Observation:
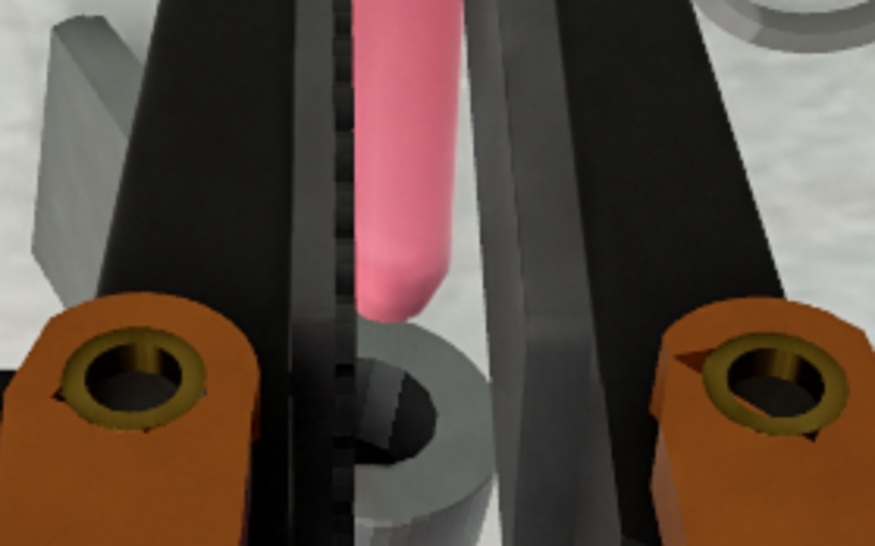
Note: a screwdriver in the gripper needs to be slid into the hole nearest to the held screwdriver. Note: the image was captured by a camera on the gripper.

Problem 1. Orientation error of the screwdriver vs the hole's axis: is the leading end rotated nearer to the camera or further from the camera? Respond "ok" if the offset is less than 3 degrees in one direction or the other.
further

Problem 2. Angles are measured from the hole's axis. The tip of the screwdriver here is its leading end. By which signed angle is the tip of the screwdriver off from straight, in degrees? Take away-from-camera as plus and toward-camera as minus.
+4.9°

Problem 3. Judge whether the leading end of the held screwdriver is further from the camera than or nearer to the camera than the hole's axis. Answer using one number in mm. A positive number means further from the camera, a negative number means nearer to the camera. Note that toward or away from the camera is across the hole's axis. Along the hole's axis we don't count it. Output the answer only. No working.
-1.8

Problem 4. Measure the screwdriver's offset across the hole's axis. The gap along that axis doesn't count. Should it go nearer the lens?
No

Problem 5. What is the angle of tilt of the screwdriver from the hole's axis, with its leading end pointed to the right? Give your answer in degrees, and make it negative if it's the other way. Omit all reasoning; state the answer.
5.7

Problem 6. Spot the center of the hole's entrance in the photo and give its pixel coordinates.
[364, 410]

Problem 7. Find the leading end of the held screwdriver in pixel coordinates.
[388, 291]

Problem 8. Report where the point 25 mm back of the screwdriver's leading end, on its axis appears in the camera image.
[403, 63]

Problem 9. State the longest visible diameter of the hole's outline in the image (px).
147 px

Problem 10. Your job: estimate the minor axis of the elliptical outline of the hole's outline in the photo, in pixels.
105 px

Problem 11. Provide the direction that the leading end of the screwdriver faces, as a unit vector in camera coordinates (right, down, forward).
[-0.03, 0.74, 0.67]

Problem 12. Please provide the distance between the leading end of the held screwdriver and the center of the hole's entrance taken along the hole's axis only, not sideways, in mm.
15.8 mm

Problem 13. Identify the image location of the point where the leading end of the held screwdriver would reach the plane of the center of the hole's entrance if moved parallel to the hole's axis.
[359, 424]

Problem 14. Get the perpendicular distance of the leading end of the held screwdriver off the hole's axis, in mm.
1.8 mm
